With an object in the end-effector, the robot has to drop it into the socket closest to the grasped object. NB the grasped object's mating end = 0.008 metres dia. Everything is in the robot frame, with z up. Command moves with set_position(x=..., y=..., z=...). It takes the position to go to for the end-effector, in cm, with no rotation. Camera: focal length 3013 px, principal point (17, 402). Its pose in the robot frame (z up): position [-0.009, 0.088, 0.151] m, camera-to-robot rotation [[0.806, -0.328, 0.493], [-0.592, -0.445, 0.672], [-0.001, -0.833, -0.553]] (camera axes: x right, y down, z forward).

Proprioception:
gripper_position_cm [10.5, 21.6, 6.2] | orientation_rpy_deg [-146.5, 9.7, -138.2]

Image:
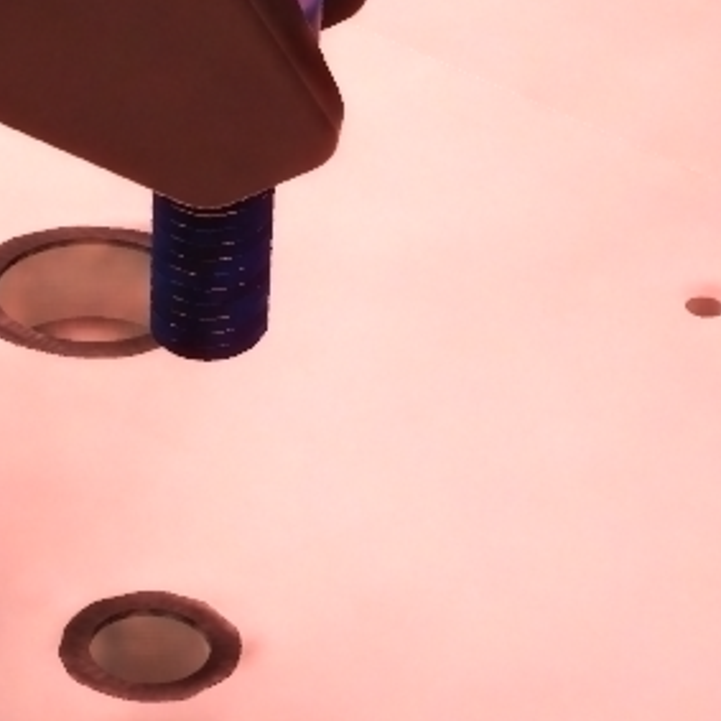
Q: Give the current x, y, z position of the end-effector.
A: [10.5, 21.6, 6.2]
